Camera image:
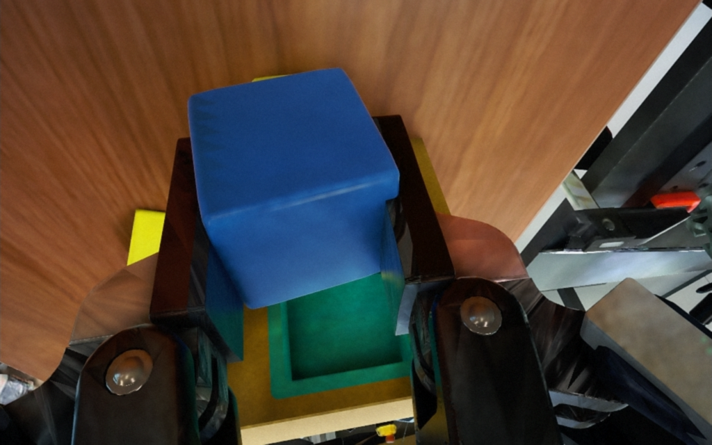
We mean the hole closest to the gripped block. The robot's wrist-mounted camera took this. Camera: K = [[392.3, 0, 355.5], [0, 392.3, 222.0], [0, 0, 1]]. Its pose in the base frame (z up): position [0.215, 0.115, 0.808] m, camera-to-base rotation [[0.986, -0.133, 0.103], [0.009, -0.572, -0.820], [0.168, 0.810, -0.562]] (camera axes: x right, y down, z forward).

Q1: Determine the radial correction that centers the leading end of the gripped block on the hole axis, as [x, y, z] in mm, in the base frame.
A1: [7.1, 0.0, 4.7]
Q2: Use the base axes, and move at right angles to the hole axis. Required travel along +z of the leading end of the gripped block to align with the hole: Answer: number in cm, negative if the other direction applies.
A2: 0.47
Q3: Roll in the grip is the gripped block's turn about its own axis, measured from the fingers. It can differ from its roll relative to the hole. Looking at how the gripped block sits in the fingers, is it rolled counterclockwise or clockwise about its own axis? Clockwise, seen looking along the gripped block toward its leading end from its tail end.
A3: counterclockwise
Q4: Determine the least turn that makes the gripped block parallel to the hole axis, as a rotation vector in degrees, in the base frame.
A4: [2, 0, 0]
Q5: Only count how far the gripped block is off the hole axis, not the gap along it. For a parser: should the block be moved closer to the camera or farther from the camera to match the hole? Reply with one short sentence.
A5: It should be moved closer to the camera.
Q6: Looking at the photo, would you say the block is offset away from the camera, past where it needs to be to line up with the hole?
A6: Yes
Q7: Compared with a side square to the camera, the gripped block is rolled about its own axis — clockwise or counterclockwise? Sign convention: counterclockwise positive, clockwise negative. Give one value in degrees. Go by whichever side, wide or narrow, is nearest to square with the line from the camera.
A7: 5
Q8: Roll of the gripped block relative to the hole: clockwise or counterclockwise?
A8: counterclockwise
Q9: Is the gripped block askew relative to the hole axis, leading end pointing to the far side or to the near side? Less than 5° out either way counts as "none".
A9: none
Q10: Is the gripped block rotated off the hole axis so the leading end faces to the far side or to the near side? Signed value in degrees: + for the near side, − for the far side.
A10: 2
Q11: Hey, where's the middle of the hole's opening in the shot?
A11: (340, 308)
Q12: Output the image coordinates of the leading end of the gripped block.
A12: (302, 234)
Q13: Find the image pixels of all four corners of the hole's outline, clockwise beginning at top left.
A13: (277, 264), (385, 248), (413, 360), (285, 382)
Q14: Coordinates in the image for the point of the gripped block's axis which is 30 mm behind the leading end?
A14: (283, 130)
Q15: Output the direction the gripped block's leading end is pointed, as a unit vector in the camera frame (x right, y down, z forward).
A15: [0.00, 0.59, 0.81]
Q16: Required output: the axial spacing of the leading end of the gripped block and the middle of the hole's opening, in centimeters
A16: 3.46 cm
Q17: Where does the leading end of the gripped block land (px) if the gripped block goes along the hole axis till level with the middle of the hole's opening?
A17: (314, 297)
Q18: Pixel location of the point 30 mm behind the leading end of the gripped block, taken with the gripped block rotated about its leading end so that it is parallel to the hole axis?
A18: (283, 133)
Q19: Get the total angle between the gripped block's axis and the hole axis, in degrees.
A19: 2°
